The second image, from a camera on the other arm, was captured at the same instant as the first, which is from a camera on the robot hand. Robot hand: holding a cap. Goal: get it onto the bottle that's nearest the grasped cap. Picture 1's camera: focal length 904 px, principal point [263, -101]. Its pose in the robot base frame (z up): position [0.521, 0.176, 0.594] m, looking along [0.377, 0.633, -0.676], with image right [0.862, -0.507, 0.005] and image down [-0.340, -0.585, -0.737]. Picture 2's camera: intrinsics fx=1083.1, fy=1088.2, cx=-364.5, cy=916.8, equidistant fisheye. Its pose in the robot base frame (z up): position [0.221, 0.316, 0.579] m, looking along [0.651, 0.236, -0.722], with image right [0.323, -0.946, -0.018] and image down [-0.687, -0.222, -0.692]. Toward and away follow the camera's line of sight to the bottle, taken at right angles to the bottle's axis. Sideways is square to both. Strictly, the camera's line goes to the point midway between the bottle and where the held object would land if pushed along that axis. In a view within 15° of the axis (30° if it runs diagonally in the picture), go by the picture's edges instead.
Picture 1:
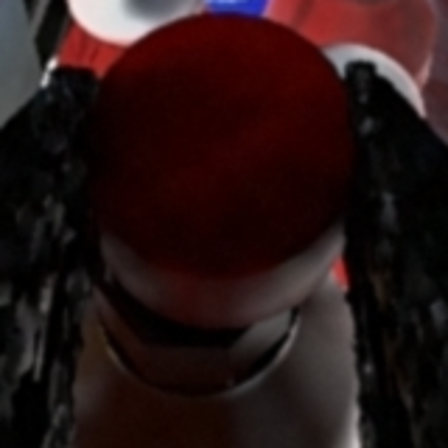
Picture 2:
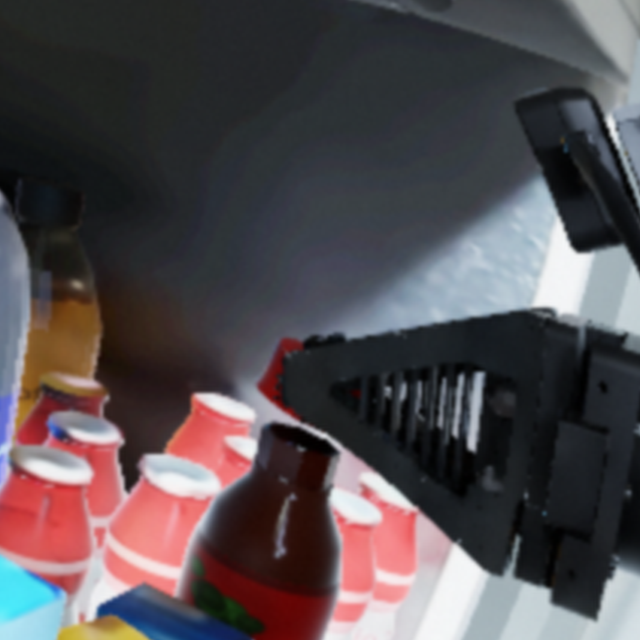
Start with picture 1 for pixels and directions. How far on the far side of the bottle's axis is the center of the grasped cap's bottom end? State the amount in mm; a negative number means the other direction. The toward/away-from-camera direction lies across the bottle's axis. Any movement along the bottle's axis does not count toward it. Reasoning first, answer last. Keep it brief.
Picture 1: leading end at [223, 184], bottle at [194, 244]
Picture 2: leading end at [302, 407], bottle at [301, 438]
Let g be the gap along the axis, d the offset away from picture 1's camera, and s the offset to the right in picture 1
s ≈ 3.9 mm
In picture 1 it looks 6.0 mm out along the axis: 0.45 g + 0.89 d - 0.03 s = 6.0
In picture 2 it looks 9.0 mm out along the axis: 0.97 g + 0.04 d + 0.26 s = 9.0
Solving: g = 8.1 mm, d = 2.8 mm
Answer: 2.8
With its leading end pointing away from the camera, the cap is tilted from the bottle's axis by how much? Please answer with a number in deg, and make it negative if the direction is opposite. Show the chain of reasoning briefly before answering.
If it were straight, the cap would be seen about 30° from end-on
It's seen about 20° from end-on
Its back end leans 30 - 20 = 10° closer to the camera, so its leading end points farther from the camera
Answer: 10
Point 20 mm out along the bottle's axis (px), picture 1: [185, 152]
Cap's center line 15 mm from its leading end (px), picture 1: [221, 133]
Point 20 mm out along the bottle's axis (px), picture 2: [317, 376]
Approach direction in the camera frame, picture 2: [0.02, 0.69, 0.72]
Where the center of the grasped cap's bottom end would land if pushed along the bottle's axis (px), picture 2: [295, 432]
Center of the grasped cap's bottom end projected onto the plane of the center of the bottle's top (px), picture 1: [225, 219]
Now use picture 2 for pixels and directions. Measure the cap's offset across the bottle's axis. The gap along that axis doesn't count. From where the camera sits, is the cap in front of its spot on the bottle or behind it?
behind
